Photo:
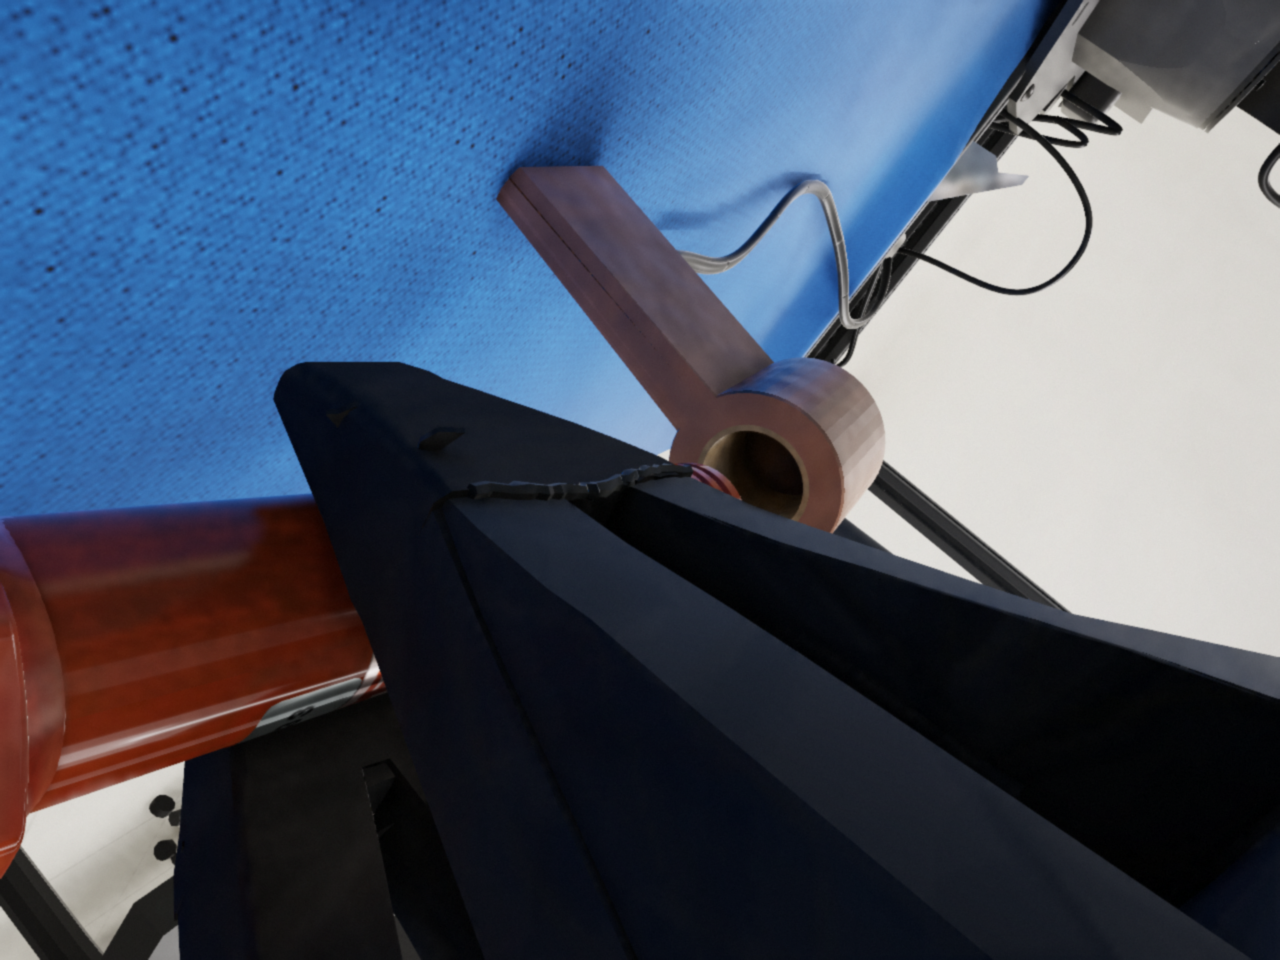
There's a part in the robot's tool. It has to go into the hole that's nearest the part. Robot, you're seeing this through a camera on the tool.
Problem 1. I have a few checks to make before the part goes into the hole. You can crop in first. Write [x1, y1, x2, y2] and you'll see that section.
[530, 280, 920, 670]
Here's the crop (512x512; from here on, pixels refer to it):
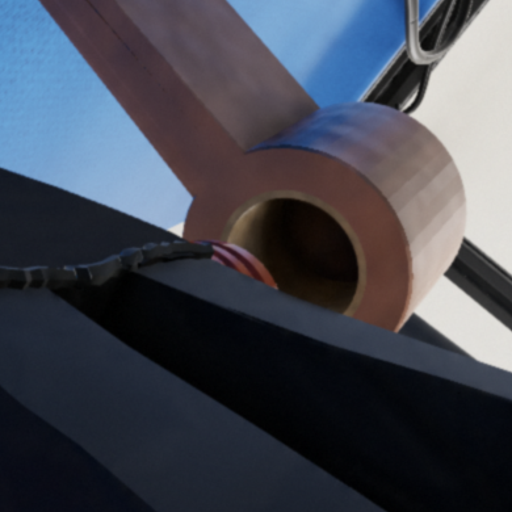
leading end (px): [215, 319]
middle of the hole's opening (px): [290, 266]
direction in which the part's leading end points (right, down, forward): [0.52, -0.05, 0.85]
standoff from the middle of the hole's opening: 32.9 mm
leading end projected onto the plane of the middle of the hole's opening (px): [319, 232]
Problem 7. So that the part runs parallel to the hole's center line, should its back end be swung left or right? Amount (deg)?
5 degrees right
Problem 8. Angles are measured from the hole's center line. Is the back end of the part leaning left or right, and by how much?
Left, 5°
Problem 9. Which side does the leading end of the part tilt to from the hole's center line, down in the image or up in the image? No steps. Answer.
down
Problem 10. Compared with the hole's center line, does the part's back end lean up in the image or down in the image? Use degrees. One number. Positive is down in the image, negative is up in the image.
-14
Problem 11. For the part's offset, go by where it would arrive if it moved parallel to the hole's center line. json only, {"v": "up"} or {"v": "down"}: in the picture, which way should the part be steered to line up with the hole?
{"v": "down"}
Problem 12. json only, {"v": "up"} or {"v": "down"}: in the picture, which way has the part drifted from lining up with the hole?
{"v": "up"}
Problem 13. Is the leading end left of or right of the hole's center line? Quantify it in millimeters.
3.8 mm right
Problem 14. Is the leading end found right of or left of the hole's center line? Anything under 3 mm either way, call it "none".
right
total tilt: 15 degrees
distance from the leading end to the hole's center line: 6.5 mm
